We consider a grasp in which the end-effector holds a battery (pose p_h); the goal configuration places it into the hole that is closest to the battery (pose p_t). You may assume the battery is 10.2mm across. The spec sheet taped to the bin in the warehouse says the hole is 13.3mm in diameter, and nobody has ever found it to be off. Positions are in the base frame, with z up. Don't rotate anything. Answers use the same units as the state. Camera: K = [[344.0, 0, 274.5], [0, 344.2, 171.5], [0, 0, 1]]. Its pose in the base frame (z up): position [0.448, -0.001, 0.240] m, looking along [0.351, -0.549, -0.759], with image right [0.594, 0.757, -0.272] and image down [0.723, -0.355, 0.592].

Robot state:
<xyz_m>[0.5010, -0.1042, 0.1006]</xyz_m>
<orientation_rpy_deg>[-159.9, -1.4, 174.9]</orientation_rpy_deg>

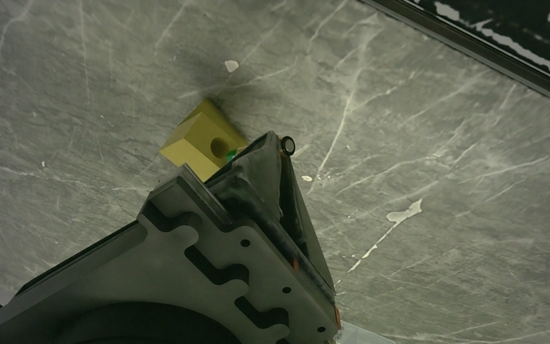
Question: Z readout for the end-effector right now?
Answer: 0.1006 m

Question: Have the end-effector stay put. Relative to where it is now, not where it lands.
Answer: [0.0000, 0.0000, 0.0000]

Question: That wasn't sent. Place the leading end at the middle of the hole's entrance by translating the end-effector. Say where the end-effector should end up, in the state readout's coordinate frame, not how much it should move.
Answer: [0.4937, -0.1103, 0.0944]
